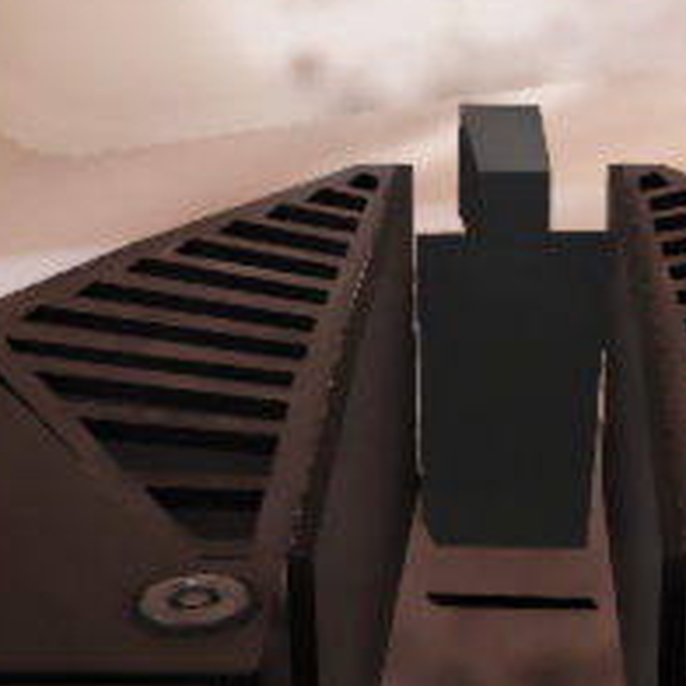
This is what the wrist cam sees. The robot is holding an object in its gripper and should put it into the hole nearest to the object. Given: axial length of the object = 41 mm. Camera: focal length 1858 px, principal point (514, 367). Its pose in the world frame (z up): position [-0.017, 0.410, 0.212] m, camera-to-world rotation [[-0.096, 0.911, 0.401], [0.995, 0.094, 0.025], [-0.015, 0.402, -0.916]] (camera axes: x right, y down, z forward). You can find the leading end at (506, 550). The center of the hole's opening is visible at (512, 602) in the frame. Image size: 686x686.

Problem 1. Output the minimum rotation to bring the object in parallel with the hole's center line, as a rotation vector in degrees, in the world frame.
[1, -13, 1]
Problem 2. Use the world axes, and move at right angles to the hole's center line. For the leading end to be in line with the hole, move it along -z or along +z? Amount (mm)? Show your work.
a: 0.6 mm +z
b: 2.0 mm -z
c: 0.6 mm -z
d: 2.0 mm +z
Move right ≈ 0.5 mm, along [-0.10, 1.00, -0.02]
Move to the far side ≈ 2.0 mm, along [0.00, -0.02, -1.00]
z: 0.5 × -0.02 + 2.0 × -1.0 = -2.0 mm
Final answer: b
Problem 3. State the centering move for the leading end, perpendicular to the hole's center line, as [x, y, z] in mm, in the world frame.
[0.0, 0.5, -2.0]
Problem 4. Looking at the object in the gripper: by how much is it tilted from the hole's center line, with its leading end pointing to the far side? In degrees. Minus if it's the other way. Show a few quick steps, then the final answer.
If it were straight, the object would be seen about 61° from end-on
It's seen about 47° from end-on
Its tail end leans 61 - 47 = 14° to the near side, so its leading end points to the far side
Final answer: 14
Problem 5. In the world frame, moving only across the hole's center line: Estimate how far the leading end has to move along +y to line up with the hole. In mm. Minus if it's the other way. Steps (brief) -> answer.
Move right ≈ 0.5 mm, along [-0.10, 1.00, -0.02]
Move to the far side ≈ 2.0 mm, along [0.00, -0.02, -1.00]
y: 0.5 × 1.0 + 2.0 × -0.02 = 0.5 mm
Final answer: 0.5
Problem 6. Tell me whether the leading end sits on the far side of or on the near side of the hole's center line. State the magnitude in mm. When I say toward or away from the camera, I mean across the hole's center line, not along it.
Near side, 2.0 mm
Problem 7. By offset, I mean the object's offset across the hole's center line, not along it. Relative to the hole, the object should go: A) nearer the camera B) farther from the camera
B
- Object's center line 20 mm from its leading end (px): (508, 358)
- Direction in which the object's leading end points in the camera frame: [-0.01, 0.80, 0.60]
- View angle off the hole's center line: 59°
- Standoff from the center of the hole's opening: 6.2 mm
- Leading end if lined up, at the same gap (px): (512, 539)
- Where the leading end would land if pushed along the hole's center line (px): (506, 614)
